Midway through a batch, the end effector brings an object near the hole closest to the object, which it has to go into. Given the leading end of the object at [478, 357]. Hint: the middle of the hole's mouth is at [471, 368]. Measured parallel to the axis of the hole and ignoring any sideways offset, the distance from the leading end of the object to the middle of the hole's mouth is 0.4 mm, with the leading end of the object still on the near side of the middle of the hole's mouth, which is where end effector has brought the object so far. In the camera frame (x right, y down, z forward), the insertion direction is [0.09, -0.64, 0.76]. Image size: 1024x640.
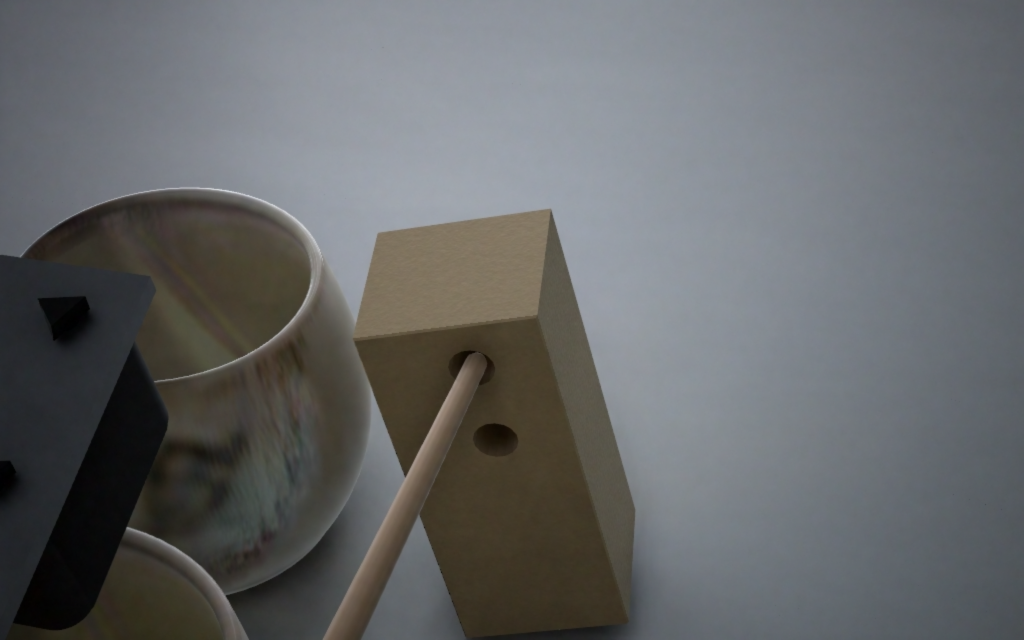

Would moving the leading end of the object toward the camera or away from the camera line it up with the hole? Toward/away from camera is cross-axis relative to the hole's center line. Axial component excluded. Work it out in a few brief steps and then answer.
Leading end at [478, 357], hole at [471, 368]
Gap along the axis ≈ 0.4 mm
Pushed straight in, it lands at [479, 356]
Its miss has a component of 13.3 px toward the camera
Scale that way ≈ 4.22 px/mm
Offset = 13.3 / 4.22 = 3.2 mm
=> Away
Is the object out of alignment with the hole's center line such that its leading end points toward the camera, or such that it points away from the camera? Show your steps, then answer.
If it were straight, the object would be seen about 42° from end-on
It's seen about 38° from end-on
Its tail end leans 42 - 38 = 4° toward the camera, so its leading end points away from the camera
=> Away
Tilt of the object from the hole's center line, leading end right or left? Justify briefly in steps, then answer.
Leading end at [478, 357]
50 mm back along its center line: [393, 534]
If it were straight, that would be at [445, 566]
The difference has a component of 56.4 px left
At about 6.41 px/mm, that's 56.4 / 6.41 = 8.8 mm
Its tail end leans asin(8.8 / 50) = 10° that way, so its leading end points right
=> Right
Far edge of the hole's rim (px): [469, 385]
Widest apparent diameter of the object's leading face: 21 px
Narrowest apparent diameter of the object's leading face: 17 px
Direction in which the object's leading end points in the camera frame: [0.25, -0.53, 0.81]
